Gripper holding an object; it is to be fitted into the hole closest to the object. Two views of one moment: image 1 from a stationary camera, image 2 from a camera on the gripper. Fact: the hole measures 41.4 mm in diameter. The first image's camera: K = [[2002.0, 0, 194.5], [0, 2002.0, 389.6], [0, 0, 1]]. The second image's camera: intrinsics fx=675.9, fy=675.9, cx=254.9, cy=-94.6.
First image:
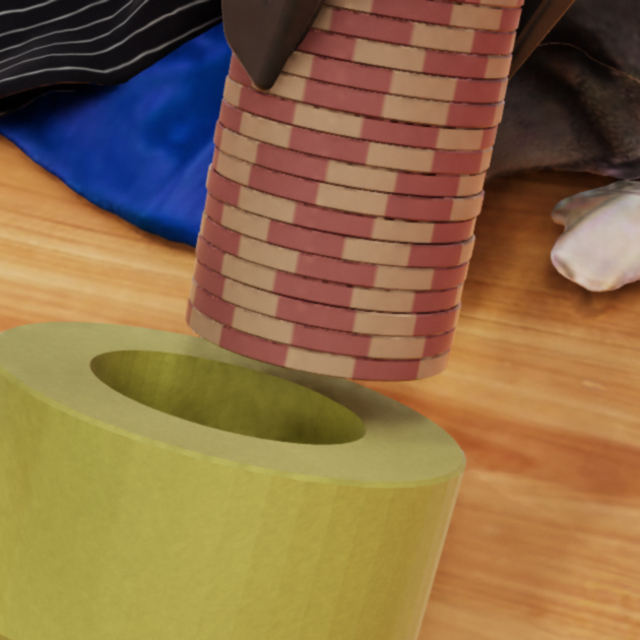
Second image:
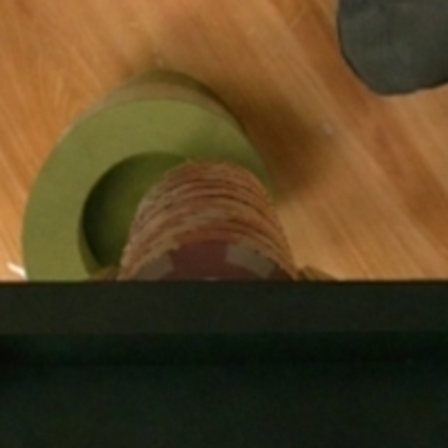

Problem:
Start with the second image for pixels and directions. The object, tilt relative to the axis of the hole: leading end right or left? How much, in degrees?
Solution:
4° right

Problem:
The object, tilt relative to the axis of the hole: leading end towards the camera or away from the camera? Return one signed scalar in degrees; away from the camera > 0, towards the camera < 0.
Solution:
1
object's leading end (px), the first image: x=316, y=340
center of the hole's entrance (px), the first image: x=228, y=395
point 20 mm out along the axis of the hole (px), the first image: x=261, y=262
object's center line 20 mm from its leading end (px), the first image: x=340, y=209
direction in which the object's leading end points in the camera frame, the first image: [-0.16, 0.95, 0.27]
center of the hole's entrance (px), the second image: x=152, y=227
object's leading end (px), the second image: x=206, y=234
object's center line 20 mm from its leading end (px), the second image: x=206, y=262
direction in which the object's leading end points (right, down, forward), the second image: [-0.08, 0.15, 0.99]
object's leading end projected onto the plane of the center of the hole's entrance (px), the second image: x=203, y=223
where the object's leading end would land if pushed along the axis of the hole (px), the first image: x=301, y=398
